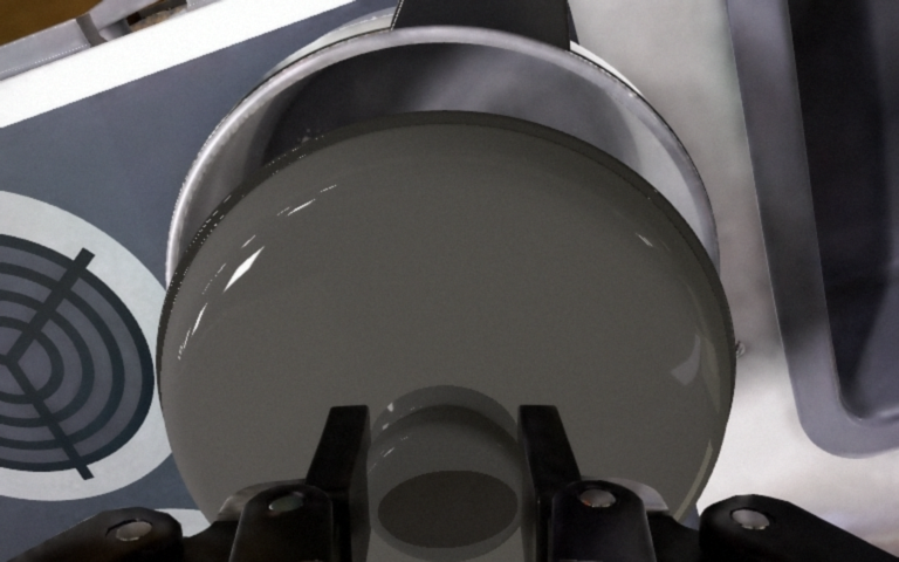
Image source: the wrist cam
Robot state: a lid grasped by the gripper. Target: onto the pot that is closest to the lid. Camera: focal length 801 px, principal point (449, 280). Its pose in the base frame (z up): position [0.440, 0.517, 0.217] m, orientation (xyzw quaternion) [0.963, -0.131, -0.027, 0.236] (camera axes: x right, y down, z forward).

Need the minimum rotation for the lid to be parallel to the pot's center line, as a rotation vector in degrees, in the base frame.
[3, 0, 0]
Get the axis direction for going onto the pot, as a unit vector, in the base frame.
[0.00, 0.00, -1.00]
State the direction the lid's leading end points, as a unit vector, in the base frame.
[0.00, -0.06, -1.00]
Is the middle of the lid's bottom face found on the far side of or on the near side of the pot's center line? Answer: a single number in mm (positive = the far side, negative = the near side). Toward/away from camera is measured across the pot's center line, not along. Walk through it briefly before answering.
Leading end at (445, 392), pot at (443, 312)
Gap along the axis ≈ 16.5 mm
Pushed straight on, it lands at (445, 350)
Its miss has a component of 38.5 px to the far side
Scale that way ≈ 3.75 px/mm
Offset = 38.5 / 3.75 = 10.3 mm
So: 10.3
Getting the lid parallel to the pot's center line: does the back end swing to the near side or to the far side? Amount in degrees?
far side, 3°
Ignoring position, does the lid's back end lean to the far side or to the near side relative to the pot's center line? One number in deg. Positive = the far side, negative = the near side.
-3
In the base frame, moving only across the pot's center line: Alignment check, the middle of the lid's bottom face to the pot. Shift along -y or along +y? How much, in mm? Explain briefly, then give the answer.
Move right ≈ -0.3 mm, along [0.97, -0.26, 0.00]
Move to the far side ≈ -10.3 mm, along [-0.26, -0.97, 0.00]
y: -0.3 × -0.26 + -10.3 × -0.97 = 10.1 mm
So: +y, 10.1 mm
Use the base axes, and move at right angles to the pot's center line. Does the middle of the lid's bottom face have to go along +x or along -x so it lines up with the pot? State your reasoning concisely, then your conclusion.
Move right ≈ -0.3 mm, along [0.97, -0.26, 0.00]
Move to the far side ≈ -10.3 mm, along [-0.26, -0.97, 0.00]
x: -0.3 × 0.97 + -10.3 × -0.26 = 2.4 mm
So: +x
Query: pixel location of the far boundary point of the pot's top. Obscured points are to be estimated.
(445, 519)
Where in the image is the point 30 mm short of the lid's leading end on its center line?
(445, 481)
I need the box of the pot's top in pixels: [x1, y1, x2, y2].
[164, 29, 722, 517]
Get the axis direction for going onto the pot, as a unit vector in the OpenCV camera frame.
[-0.01, -0.46, 0.89]
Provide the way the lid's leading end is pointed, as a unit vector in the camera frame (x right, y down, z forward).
[0.00, -0.41, 0.91]
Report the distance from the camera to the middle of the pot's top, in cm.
18.1 cm
